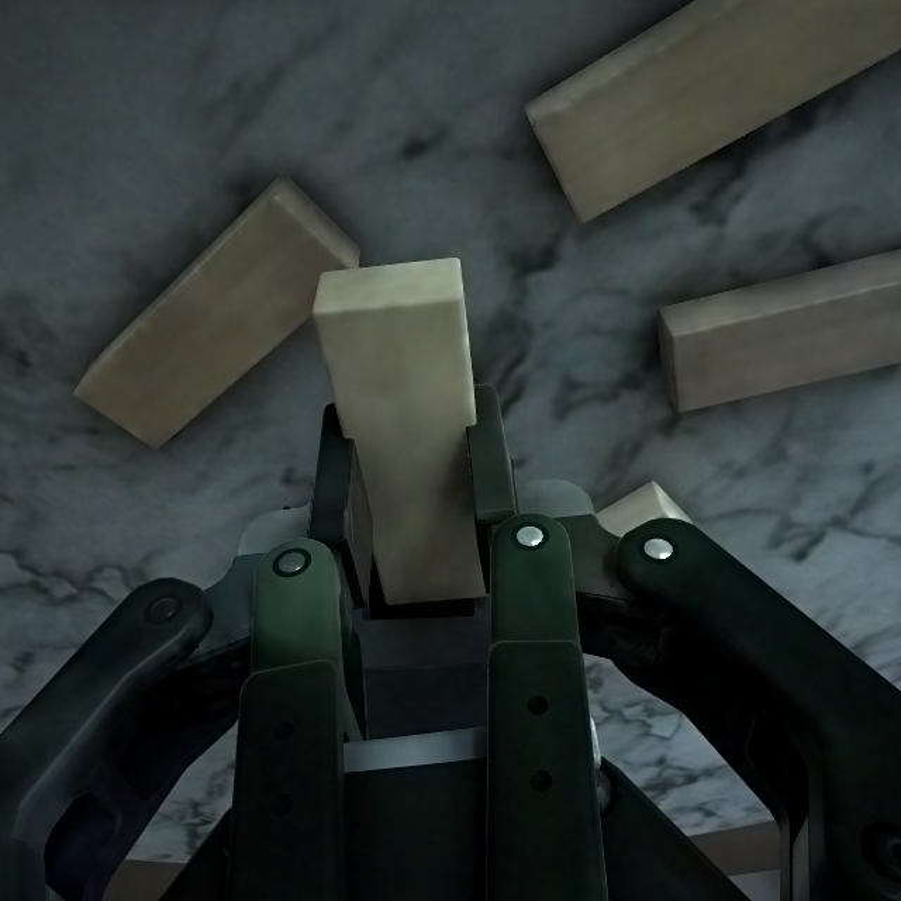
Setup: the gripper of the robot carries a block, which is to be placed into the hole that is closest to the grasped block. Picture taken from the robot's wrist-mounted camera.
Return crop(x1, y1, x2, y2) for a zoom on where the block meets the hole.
crop(240, 210, 710, 680)
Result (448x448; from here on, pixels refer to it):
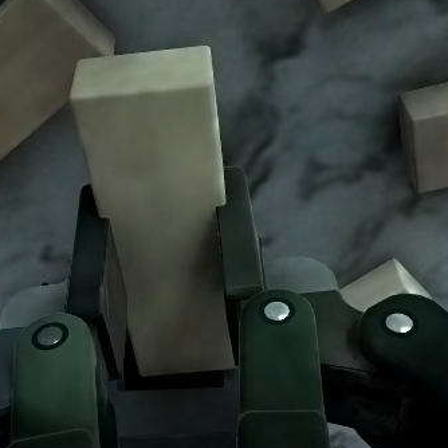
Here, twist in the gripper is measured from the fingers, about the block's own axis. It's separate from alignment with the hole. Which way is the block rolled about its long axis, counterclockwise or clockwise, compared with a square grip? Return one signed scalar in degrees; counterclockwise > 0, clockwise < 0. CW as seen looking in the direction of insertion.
-1
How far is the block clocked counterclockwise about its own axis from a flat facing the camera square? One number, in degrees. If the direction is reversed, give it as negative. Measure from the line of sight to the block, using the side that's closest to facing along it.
-7
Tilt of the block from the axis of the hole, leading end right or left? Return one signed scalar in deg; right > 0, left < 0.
6
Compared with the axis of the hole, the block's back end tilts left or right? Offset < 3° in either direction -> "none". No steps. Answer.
left
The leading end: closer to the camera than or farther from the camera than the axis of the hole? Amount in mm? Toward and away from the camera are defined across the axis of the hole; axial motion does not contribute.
0.5 mm farther
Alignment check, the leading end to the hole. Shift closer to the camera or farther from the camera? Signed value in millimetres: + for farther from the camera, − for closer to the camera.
-0.5
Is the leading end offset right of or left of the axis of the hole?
right
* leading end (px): (191, 350)
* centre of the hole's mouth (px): (170, 363)
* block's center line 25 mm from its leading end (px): (178, 276)
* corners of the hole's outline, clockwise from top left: (119, 341), (220, 338), (224, 387), (116, 391)
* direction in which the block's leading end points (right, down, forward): [0.11, 0.76, 0.64]
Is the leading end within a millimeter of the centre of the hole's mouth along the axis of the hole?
no
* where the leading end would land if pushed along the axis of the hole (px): (191, 361)
